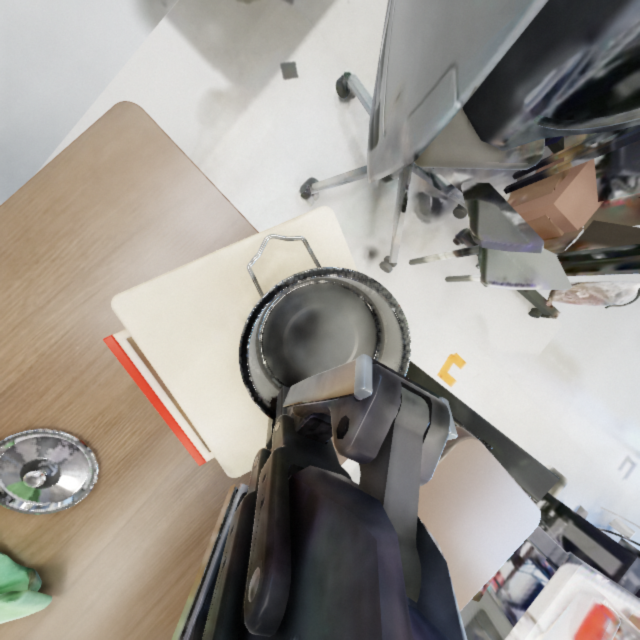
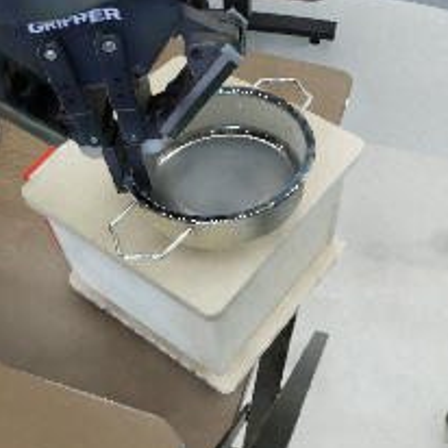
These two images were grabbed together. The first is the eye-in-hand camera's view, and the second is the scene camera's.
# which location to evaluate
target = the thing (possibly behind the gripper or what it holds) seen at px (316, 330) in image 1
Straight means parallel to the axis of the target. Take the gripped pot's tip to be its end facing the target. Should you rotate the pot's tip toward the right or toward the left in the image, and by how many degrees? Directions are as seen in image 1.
Toward the left, 3°

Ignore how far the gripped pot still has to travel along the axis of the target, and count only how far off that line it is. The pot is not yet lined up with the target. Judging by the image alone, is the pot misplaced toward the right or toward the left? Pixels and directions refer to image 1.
Toward the right

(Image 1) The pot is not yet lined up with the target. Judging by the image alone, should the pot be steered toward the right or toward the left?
Toward the left

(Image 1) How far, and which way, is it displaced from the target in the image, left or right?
3.0 mm right

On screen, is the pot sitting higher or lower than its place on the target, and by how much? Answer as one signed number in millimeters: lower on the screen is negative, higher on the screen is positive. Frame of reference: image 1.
-7.1 mm

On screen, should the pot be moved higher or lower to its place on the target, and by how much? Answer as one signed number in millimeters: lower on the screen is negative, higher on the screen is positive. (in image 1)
+7.1 mm

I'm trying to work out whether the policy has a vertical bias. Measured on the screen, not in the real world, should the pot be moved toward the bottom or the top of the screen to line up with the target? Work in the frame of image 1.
Top

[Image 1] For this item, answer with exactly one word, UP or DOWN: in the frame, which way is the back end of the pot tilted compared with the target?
DOWN

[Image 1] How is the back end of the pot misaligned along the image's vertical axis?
Tilted down
